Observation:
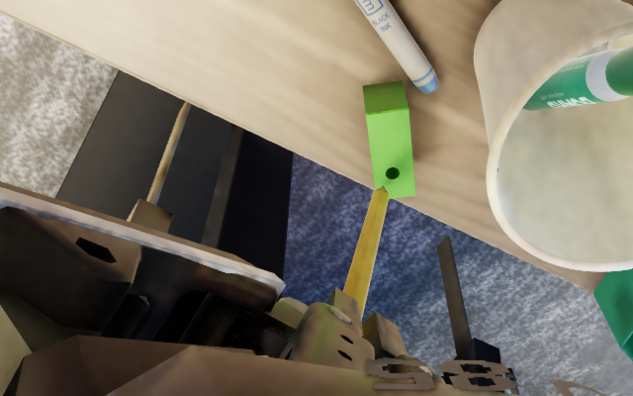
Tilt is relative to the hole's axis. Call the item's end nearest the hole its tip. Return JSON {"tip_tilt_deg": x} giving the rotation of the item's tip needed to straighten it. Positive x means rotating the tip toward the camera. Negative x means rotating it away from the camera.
{"tip_tilt_deg": 16.6}

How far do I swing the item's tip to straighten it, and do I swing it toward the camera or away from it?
16.6°, toward the camera

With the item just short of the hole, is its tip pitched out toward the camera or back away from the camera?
Back away from the camera

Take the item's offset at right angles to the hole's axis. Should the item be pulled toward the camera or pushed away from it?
pulled

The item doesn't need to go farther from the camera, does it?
No, it doesn't.

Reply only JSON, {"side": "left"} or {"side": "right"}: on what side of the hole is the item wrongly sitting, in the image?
{"side": "left"}

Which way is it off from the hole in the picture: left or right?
Left

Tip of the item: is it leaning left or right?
Right.

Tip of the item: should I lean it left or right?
Left.
